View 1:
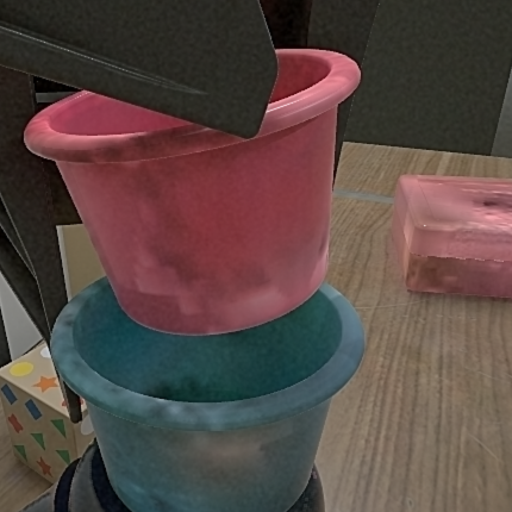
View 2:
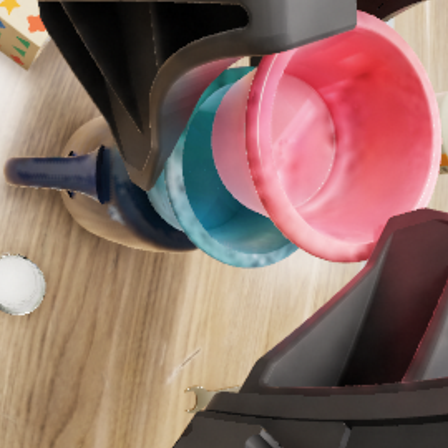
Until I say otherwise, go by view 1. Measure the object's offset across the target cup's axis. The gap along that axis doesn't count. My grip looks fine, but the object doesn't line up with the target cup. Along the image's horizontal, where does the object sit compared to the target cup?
To the right of it.
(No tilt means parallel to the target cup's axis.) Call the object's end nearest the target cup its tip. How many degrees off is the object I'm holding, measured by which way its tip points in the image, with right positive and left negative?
10°
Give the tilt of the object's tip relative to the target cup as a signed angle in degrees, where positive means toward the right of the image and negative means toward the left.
+10°
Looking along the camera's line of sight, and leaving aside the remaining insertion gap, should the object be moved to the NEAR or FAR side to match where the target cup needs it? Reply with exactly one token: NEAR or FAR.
NEAR
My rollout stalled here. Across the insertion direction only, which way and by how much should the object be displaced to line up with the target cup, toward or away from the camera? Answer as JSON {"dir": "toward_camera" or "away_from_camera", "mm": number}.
{"dir": "toward_camera", "mm": 8.3}
